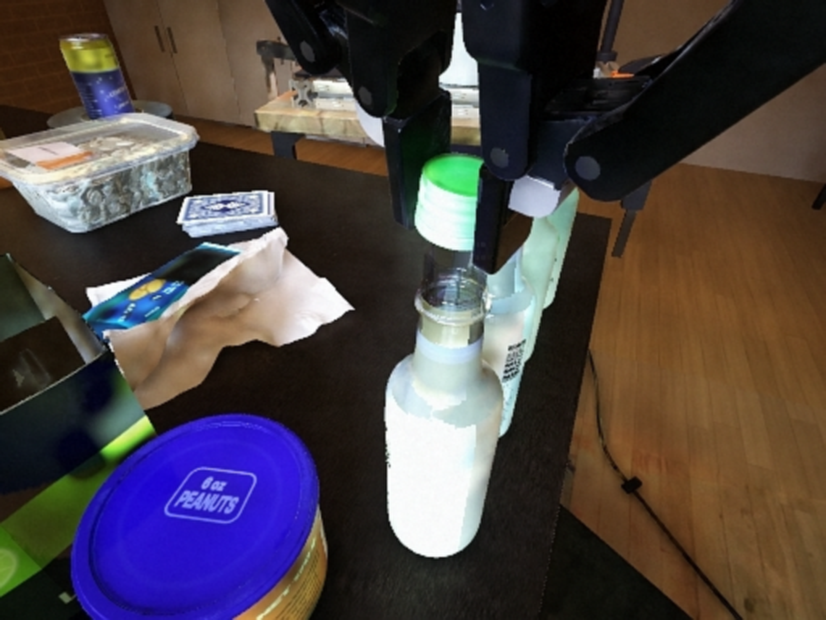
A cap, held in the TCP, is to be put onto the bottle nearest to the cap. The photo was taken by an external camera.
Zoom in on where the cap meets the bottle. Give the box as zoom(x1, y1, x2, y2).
zoom(350, 120, 520, 290)
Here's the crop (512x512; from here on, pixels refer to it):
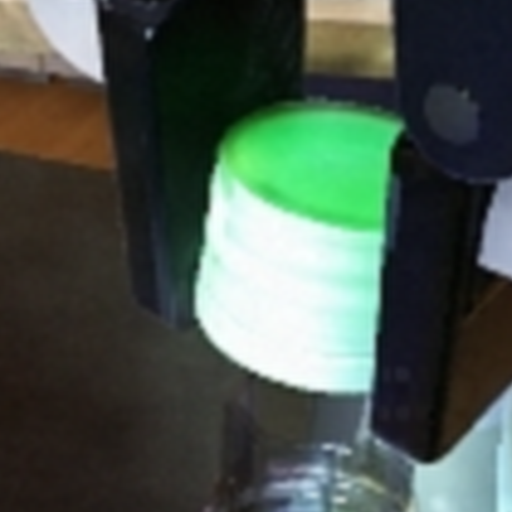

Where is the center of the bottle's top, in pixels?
x=323, y=401

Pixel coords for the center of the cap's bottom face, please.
x=320, y=318

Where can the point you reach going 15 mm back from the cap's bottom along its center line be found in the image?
x=349, y=186

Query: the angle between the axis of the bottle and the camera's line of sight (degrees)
59.2°

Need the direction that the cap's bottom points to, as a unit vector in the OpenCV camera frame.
[-0.12, 0.71, 0.69]

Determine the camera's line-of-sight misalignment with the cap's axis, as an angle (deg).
57.6°

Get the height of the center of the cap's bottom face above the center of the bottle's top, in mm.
7.4 mm

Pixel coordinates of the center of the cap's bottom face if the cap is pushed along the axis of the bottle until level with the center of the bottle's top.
x=314, y=381

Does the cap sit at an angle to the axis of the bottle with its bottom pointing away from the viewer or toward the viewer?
away

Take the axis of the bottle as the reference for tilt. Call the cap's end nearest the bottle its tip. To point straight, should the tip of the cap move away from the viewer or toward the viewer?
toward

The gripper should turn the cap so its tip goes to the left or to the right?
So the tip goes to the right.

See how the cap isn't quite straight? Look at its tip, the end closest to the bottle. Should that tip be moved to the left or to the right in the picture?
Right

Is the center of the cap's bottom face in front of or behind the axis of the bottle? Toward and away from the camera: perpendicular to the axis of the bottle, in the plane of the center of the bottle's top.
behind

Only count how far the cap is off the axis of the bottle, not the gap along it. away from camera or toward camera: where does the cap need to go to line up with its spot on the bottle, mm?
toward camera, 3.9 mm
